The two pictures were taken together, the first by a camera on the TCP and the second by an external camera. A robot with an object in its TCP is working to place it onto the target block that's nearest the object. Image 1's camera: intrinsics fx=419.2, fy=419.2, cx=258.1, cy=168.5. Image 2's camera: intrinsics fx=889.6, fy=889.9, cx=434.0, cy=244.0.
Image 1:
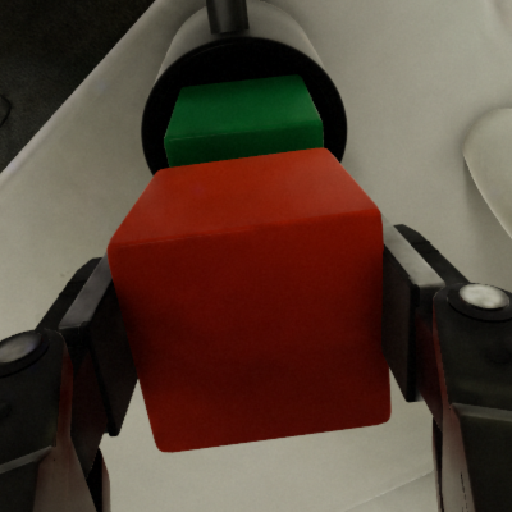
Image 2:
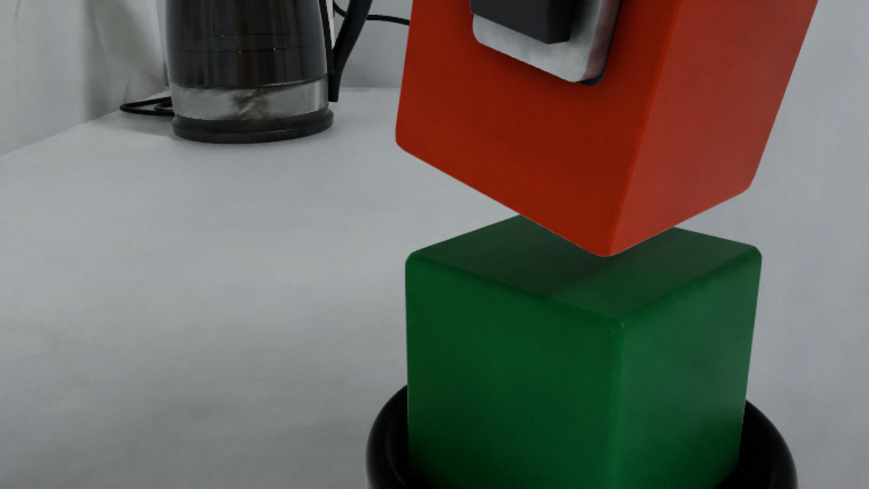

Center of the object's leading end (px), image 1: [253, 233]
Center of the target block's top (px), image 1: [251, 197]
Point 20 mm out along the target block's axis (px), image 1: [253, 235]
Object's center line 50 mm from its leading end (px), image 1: [260, 345]
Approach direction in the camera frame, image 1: [-0.05, -0.50, 0.87]
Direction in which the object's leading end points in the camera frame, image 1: [-0.04, -0.28, 0.96]
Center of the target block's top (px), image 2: [583, 248]
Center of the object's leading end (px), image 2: [574, 169]
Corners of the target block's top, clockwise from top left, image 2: [400, 251], [560, 197], [767, 245], [618, 325]
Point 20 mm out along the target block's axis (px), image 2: [588, 146]
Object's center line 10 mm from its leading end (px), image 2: [586, 119]
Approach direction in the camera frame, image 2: [0.02, 0.94, 0.33]
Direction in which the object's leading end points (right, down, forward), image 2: [-0.14, 0.86, 0.49]
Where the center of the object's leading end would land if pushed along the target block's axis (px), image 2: [571, 244]
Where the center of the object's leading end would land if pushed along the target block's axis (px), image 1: [251, 205]
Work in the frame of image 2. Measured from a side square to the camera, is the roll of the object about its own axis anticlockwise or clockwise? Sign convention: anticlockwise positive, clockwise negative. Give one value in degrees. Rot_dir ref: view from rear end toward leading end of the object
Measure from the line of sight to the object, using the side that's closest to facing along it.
-31.3
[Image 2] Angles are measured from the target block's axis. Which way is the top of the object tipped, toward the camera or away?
toward
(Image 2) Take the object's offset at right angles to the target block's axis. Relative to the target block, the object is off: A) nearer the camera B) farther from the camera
B
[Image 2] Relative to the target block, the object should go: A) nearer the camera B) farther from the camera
A
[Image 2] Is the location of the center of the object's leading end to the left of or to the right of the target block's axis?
Left
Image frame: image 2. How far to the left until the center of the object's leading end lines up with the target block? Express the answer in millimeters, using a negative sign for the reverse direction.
-2
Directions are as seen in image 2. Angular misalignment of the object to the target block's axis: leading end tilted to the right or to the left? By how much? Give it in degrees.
Left, 10.6°
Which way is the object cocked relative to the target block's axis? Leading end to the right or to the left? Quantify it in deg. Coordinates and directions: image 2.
Left, 10.6°
